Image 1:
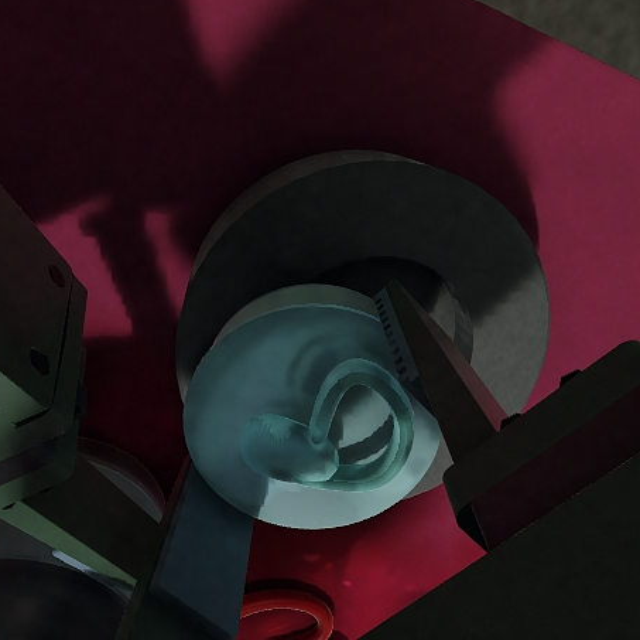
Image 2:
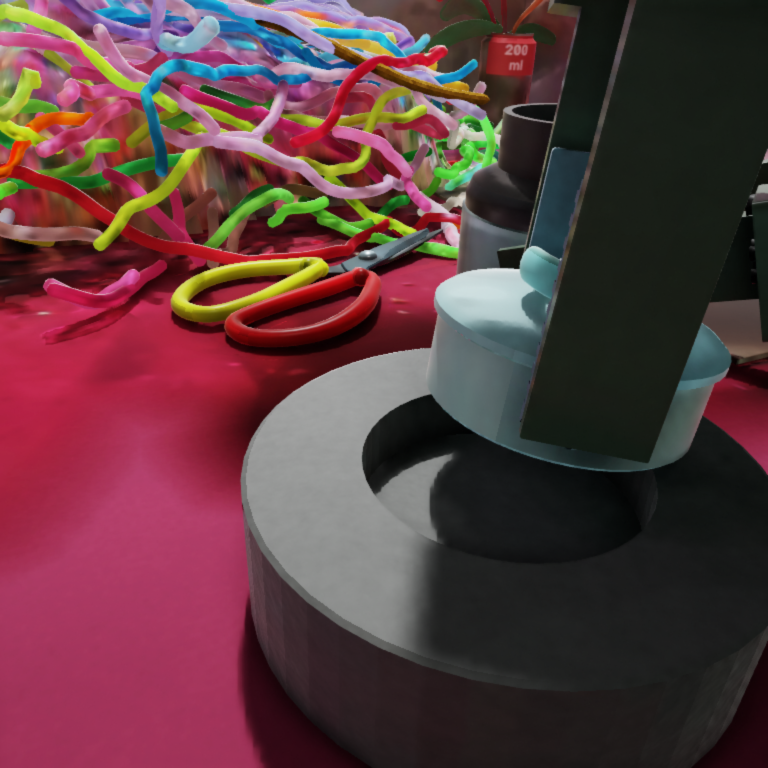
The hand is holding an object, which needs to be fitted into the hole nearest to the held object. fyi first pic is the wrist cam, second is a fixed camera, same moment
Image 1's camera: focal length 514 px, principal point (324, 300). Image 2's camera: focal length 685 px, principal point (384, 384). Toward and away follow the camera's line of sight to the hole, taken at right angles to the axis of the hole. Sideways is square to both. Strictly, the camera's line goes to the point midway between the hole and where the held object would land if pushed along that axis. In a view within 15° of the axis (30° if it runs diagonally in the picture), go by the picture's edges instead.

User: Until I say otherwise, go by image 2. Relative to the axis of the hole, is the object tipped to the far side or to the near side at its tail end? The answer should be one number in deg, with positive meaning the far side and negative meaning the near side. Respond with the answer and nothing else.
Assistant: +6.0

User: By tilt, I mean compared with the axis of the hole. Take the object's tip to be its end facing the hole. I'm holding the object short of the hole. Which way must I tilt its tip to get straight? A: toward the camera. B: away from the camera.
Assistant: B

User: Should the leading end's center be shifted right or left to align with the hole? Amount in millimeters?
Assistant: left, 9 mm

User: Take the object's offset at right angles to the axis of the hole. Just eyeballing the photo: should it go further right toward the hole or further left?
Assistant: It should go further left.

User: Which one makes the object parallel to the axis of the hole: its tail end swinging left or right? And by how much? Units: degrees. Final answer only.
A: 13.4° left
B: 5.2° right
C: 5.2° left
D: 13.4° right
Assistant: C

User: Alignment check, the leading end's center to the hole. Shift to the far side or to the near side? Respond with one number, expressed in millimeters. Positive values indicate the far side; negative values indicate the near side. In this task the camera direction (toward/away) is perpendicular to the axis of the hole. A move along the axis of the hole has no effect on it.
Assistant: -18

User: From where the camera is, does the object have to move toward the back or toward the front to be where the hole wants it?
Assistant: front
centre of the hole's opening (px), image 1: (372, 357)
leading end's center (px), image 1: (313, 384)
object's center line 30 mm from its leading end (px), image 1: (313, 446)
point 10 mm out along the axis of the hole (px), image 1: (381, 373)
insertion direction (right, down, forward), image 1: [-0.16, -0.36, 0.92]
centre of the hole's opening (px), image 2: (506, 459)
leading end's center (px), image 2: (554, 402)
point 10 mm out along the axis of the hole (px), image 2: (511, 423)
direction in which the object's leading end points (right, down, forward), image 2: [-0.15, 0.90, 0.42]
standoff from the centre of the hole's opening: 7 mm
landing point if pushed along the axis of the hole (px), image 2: (549, 425)
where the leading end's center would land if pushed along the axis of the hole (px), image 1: (310, 373)
